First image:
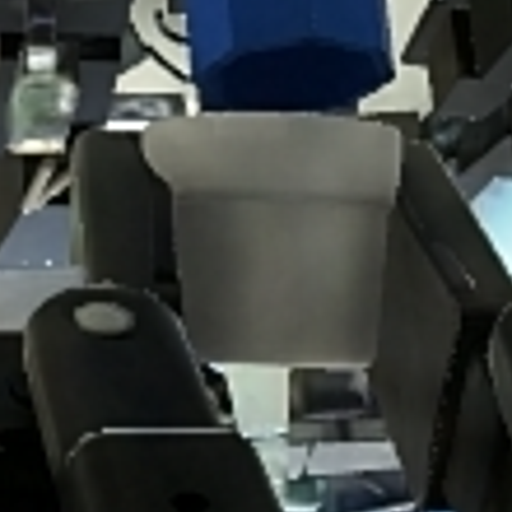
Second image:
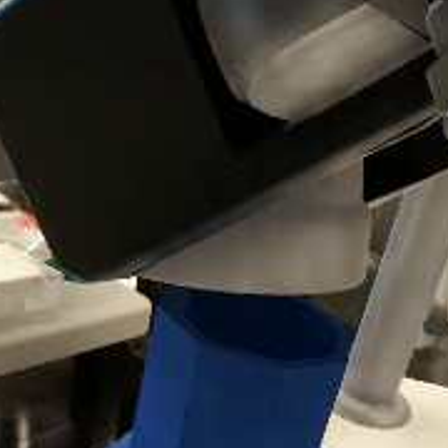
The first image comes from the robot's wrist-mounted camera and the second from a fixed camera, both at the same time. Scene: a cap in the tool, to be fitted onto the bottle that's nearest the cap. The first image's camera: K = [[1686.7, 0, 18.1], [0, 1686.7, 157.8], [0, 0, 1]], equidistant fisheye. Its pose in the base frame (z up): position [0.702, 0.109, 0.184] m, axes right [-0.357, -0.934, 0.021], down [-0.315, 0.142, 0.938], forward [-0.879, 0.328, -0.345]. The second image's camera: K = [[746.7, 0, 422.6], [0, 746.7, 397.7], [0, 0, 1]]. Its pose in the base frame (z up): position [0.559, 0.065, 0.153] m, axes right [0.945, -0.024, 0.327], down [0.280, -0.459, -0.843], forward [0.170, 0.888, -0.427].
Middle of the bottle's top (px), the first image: (294,79)
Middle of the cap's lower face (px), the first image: (271,129)
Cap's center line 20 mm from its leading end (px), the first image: (266,334)
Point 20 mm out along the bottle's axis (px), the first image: (310,279)
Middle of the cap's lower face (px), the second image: (241,267)
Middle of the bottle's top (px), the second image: (262,319)
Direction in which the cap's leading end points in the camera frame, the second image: [-0.12, 0.94, 0.32]
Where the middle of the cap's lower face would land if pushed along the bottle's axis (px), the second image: (234,297)
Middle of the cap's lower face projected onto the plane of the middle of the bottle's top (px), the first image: (269,97)
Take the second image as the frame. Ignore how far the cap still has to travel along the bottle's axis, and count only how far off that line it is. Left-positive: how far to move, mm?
-3.2 mm
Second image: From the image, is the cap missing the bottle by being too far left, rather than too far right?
Yes
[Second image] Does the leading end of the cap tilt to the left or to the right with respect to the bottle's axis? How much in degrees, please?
Right, 11°
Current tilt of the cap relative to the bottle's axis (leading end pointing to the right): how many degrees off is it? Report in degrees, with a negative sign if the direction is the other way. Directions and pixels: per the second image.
11
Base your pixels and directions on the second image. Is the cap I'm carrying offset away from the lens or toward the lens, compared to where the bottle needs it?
It's offset away from the lens.
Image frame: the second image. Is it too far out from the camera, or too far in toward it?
Too far out from the camera, 3.6 mm.
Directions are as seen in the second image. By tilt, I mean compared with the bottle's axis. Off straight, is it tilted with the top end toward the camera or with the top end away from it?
Top away
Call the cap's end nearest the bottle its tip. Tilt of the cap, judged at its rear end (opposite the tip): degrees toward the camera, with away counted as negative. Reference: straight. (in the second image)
-9°
